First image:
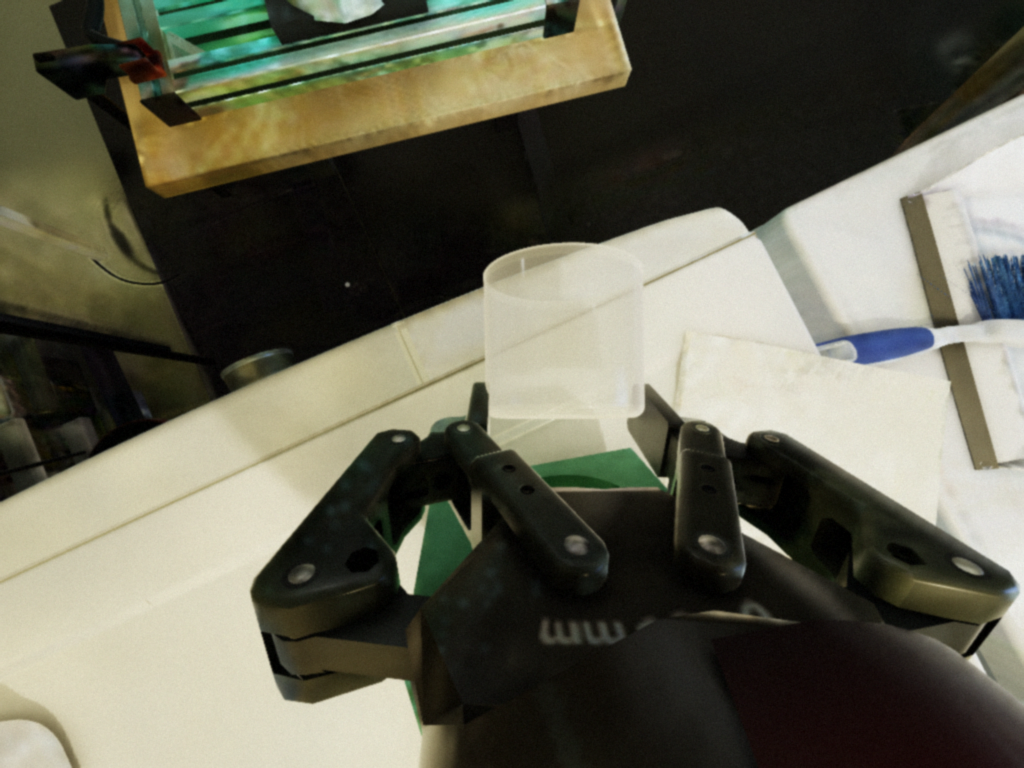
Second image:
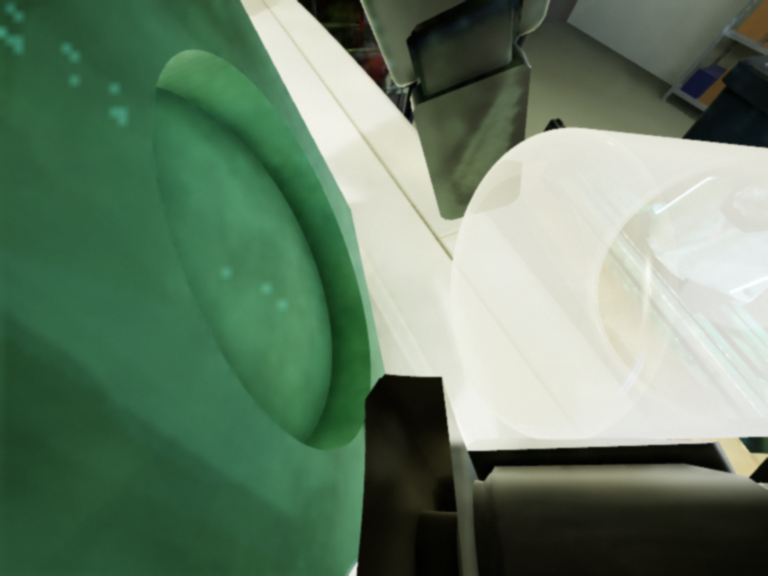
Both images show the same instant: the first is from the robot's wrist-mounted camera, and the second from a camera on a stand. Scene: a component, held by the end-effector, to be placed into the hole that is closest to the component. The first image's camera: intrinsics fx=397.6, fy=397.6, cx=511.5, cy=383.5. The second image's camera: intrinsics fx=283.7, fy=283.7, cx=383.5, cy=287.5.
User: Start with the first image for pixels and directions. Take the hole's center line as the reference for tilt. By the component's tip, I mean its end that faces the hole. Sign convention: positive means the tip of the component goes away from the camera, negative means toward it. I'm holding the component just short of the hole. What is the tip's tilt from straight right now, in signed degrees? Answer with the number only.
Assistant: -24
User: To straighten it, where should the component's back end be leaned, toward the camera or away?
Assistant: It should be leaned toward the camera.
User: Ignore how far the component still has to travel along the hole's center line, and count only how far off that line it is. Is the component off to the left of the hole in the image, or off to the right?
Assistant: It's off to the right.
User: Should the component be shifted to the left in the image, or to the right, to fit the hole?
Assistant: It should be shifted to the left.
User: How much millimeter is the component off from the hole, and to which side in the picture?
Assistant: 7.4 mm to the right
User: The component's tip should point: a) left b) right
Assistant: b
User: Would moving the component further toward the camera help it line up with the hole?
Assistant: Yes
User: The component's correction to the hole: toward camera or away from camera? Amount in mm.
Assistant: Toward camera, 17.5 mm.
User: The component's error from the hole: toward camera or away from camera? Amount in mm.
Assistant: Away from camera, 17.5 mm.
